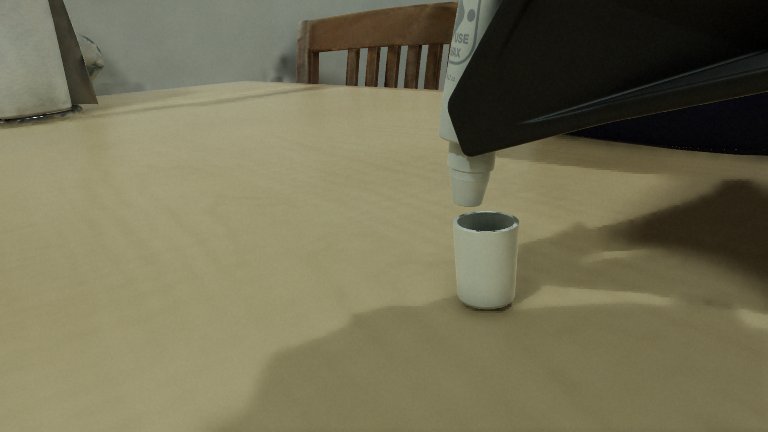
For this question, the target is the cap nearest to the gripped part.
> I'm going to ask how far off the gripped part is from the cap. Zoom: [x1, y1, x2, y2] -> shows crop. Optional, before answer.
[400, 120, 570, 290]
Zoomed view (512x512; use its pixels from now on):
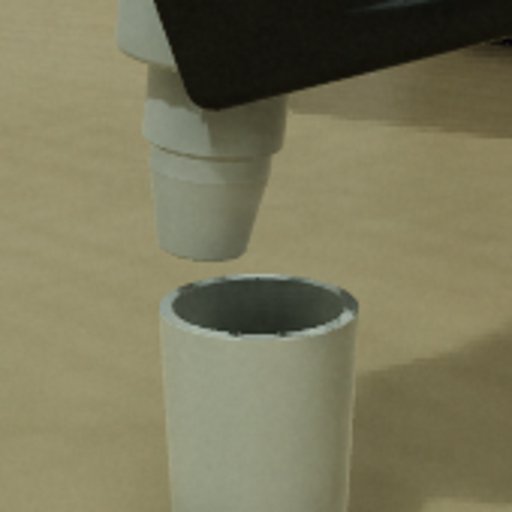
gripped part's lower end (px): (200, 252)
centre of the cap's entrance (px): (257, 305)
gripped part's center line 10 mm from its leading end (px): (213, 126)
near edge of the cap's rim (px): (259, 334)
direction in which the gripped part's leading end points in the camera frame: [-0.04, 0.93, 0.36]
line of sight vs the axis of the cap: 71°
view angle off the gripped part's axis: 71°
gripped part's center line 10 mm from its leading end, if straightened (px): (198, 124)
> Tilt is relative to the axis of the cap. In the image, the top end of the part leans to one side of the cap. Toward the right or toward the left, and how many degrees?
Toward the right, 6°
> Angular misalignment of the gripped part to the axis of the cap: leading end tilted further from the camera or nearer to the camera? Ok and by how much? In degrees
2° further
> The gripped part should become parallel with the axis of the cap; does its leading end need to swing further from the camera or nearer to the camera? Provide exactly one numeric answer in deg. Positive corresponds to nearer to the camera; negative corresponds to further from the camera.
2
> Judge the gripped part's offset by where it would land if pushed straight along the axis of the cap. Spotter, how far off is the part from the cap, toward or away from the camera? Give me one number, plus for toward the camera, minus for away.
-1.7 mm
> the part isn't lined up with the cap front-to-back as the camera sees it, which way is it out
back, away from the camera
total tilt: 7°
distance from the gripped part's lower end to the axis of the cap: 4.6 mm
